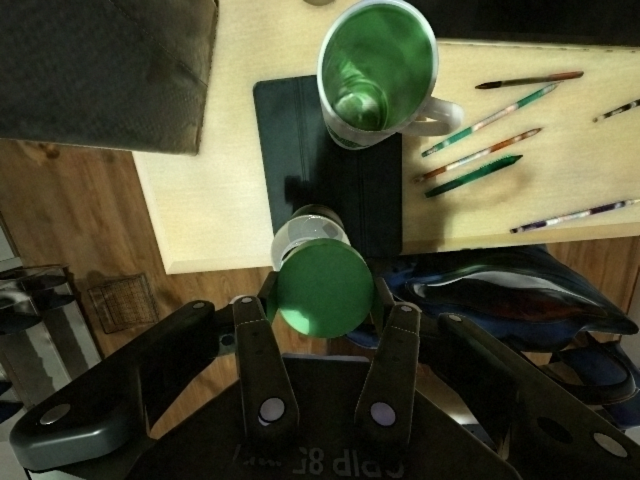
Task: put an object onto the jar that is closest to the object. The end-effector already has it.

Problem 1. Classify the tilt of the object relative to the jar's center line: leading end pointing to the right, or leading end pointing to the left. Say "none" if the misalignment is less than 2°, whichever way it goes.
none
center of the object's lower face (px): [324, 282]
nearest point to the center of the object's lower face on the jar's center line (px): [303, 293]
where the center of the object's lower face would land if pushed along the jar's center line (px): [324, 262]
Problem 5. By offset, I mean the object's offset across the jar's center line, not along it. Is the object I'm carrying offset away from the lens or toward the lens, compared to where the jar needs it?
It's offset toward the lens.
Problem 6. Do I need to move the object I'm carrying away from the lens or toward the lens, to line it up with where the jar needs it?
I need to move it away from the lens.
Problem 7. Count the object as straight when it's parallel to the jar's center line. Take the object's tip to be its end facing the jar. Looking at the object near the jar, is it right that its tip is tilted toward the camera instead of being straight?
No
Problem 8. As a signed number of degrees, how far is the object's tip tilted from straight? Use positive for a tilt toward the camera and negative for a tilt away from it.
-5°
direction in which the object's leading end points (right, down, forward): [0.01, -0.16, 0.99]
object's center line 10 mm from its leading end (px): [324, 288]
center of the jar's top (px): [308, 272]
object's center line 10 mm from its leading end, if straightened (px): [324, 289]
